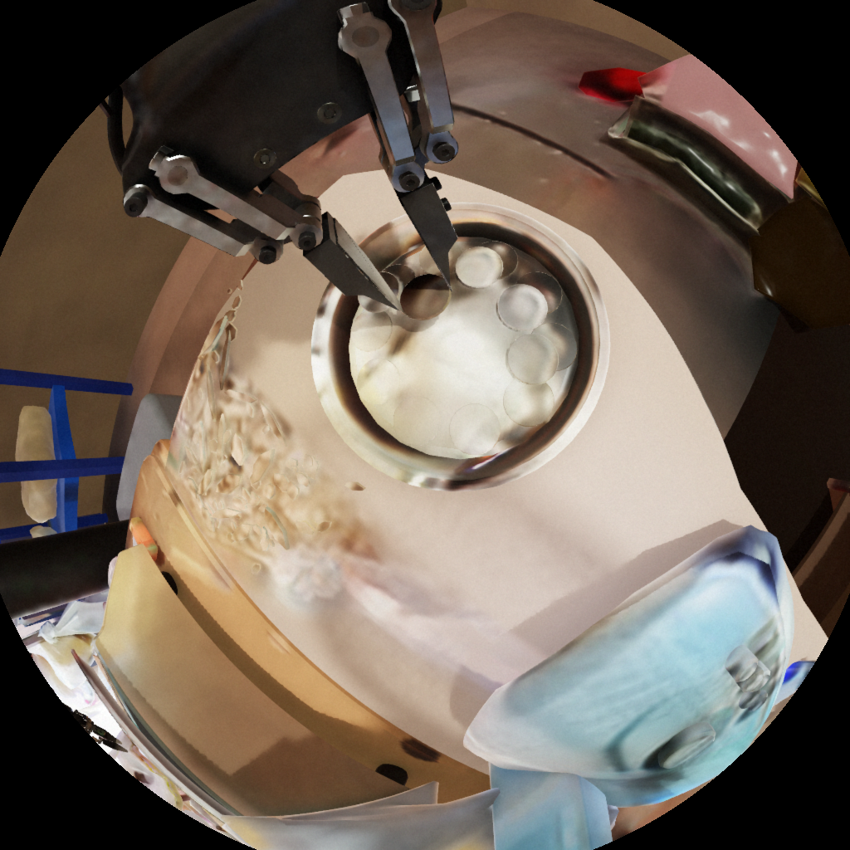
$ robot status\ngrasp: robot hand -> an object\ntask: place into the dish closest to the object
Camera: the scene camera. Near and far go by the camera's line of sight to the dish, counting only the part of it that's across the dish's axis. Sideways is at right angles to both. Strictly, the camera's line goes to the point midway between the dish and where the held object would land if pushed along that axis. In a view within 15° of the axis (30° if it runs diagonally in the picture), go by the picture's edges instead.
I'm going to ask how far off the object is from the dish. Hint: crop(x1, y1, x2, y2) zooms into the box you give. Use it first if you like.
crop(200, 80, 710, 590)
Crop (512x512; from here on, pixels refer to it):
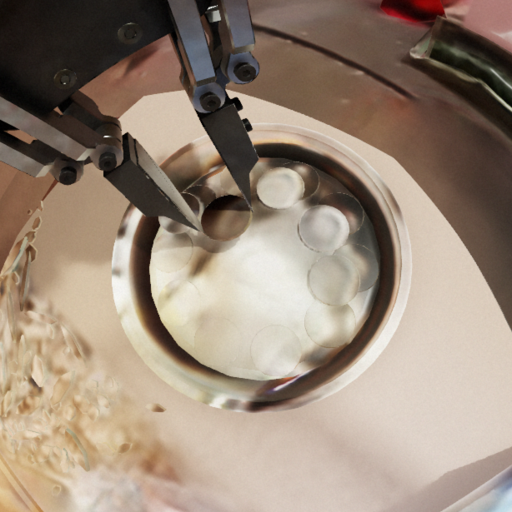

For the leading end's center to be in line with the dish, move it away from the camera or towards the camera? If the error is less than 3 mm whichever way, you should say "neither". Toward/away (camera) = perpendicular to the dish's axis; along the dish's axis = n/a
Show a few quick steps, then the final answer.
Leading end at (226, 218), dish at (250, 248)
Gap along the axis ≈ 3.5 mm
Pushed straight in, it lands at (228, 221)
Its miss has a component of 35.0 px away from the camera
Scale that way ≈ 1.95 px/mm
Offset = 35.0 / 1.95 = 17.9 mm
Final answer: towards

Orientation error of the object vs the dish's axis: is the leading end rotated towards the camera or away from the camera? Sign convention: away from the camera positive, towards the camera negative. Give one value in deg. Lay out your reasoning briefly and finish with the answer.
If it were straight, the object would be seen about 27° from end-on
It's seen about 36° from end-on
Its top leans 36 - 27 = 9° away from the camera, so its leading end points towards the camera
Final answer: -9
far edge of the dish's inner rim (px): (189, 150)
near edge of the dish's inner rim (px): (324, 385)
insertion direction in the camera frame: [0.24, 0.01, 0.97]
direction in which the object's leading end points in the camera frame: [0.33, 0.12, 0.94]
